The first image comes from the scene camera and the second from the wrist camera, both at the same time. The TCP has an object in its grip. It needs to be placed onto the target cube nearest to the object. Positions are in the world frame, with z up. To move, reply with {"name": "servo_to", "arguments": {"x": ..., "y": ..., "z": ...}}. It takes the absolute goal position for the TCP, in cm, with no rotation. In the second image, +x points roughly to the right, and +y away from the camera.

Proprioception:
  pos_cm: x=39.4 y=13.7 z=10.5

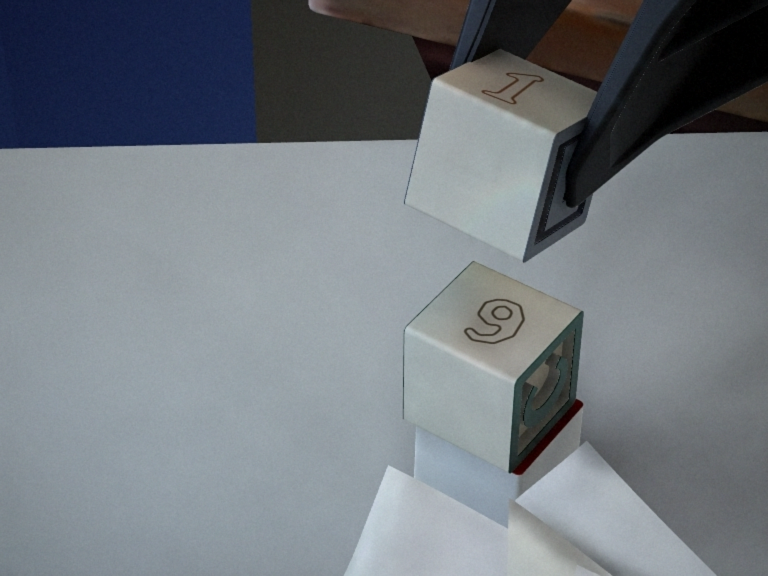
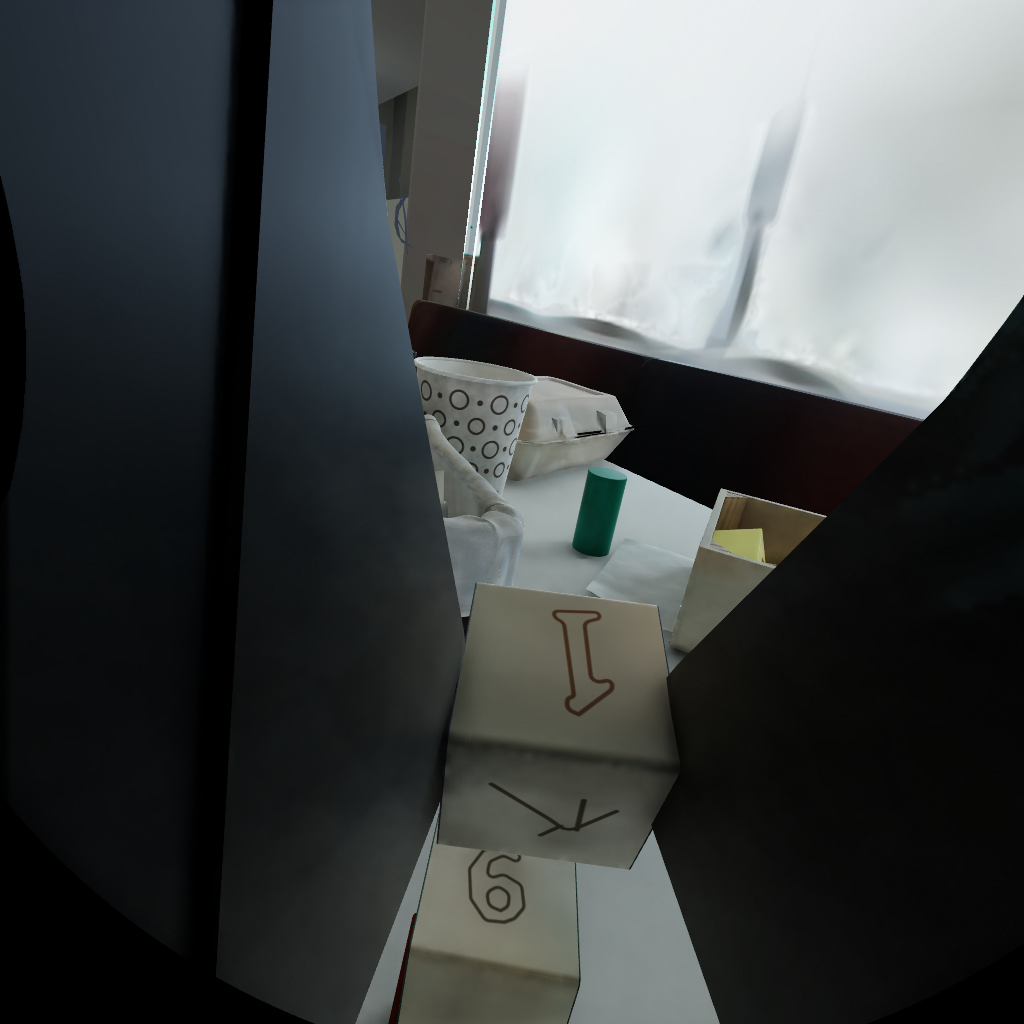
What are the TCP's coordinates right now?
x=39.4 y=13.7 z=10.5

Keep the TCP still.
{"name": "servo_to", "arguments": {"x": 39.4, "y": 13.7, "z": 10.5}}
